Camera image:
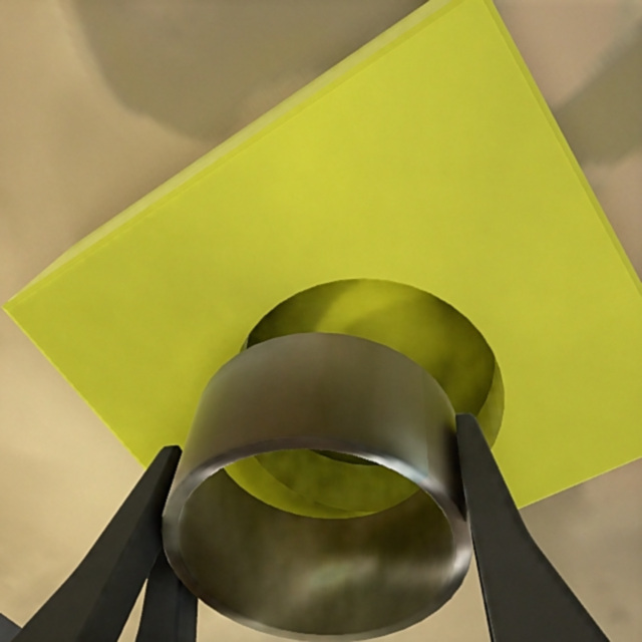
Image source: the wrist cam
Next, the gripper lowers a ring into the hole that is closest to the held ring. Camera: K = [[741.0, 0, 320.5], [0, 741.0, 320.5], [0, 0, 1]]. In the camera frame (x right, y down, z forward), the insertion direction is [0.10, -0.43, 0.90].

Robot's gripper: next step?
Tilt the ring's rear end 2° left and 8° to the near side, pivoting on its leading end. Move the ring 7 mm right and 6 mm to the near side. Then slide it straight in.
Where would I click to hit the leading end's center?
(325, 438)
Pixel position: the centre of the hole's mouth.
(365, 404)
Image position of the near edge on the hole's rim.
(382, 279)
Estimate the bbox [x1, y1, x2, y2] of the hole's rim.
[231, 279, 504, 511]
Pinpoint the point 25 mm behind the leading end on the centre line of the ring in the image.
(316, 532)
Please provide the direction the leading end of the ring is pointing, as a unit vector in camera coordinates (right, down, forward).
[0.07, -0.56, 0.83]
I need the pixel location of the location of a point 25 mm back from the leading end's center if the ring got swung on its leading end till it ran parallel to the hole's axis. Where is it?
(312, 518)
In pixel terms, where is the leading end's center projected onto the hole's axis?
(364, 418)
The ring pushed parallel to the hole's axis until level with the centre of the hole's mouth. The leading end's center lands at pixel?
(328, 424)
